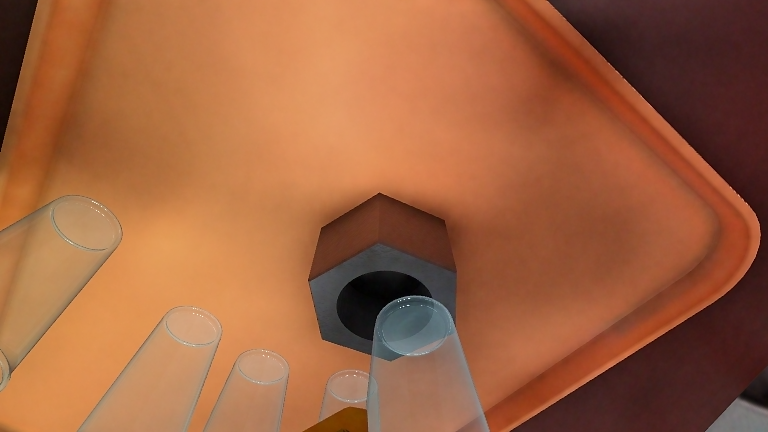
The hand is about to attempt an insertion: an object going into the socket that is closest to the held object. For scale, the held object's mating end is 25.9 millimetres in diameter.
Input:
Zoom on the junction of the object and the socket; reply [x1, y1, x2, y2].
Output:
[280, 162, 550, 432]
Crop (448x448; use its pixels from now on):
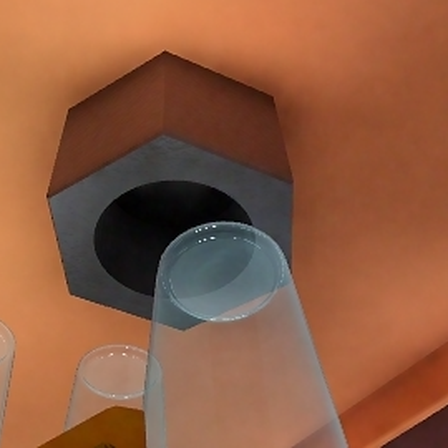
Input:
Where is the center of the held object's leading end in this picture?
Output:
[222, 273]
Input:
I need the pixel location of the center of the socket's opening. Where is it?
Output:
[174, 243]
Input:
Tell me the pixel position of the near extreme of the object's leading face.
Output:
[220, 220]
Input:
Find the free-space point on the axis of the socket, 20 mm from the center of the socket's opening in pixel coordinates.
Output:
[174, 337]
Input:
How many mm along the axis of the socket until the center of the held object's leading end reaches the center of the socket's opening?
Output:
2.3 mm
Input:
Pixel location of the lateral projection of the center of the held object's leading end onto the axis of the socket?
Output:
[174, 252]
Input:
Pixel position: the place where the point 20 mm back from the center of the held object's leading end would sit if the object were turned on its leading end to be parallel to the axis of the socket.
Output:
[230, 371]
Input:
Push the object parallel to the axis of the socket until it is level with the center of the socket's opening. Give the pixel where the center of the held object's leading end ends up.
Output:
[221, 264]
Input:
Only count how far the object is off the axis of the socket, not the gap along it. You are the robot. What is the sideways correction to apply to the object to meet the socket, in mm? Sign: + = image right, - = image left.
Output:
-8.4 mm
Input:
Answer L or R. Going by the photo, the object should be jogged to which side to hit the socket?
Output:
L
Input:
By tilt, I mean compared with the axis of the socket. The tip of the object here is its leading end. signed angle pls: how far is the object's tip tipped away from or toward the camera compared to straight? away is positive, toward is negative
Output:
+5°
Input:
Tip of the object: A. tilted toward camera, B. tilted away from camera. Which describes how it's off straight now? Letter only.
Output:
B
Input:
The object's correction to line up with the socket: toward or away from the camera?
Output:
Toward
